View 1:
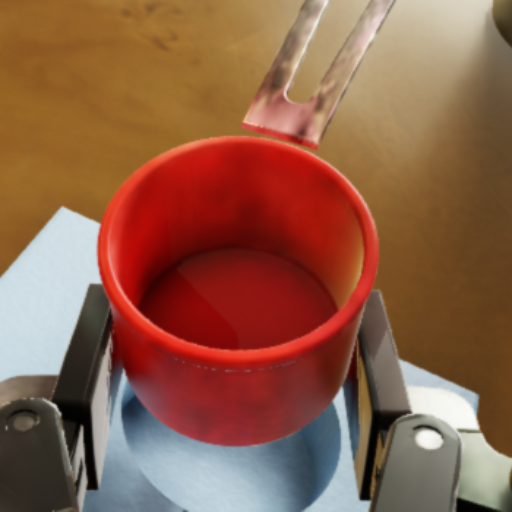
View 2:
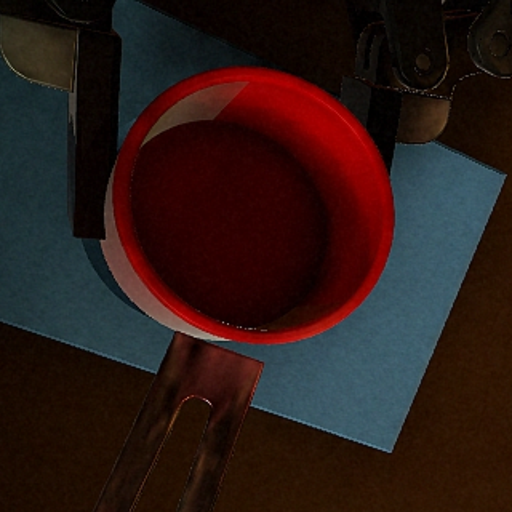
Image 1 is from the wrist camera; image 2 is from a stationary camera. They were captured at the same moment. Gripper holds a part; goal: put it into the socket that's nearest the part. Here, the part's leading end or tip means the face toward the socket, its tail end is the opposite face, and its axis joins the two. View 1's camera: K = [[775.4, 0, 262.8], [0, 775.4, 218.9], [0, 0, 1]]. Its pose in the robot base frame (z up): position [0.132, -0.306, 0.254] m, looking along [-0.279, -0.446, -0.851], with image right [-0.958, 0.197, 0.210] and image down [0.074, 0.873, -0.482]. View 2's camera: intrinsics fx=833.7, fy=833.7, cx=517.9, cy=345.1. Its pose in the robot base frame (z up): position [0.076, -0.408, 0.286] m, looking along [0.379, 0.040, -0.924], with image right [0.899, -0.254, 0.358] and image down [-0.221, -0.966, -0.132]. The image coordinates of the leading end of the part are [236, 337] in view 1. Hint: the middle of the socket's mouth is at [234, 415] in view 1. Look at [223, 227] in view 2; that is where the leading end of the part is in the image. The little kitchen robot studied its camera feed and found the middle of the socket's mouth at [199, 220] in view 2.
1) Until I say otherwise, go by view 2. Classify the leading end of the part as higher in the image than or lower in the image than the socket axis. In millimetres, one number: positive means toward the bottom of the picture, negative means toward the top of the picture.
1

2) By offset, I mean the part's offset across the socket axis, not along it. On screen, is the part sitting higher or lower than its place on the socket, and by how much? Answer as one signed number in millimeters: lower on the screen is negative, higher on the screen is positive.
-1 mm

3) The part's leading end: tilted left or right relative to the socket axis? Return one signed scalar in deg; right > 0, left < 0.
-15

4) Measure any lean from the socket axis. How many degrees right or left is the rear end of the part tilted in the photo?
15° right.

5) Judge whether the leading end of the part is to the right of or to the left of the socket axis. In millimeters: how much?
right, 7 mm

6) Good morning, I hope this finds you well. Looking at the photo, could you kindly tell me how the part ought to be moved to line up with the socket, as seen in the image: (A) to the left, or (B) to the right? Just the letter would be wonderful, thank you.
A

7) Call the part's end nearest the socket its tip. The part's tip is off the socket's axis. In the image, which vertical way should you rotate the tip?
Up
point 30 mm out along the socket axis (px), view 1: [271, 340]
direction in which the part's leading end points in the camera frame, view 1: [-0.04, 0.61, 0.79]
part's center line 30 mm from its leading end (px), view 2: [258, 210]
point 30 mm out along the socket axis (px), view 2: [187, 222]
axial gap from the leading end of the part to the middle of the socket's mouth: 28 mm
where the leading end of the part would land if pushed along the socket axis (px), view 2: [229, 224]
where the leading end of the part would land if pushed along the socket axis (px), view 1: [205, 408]
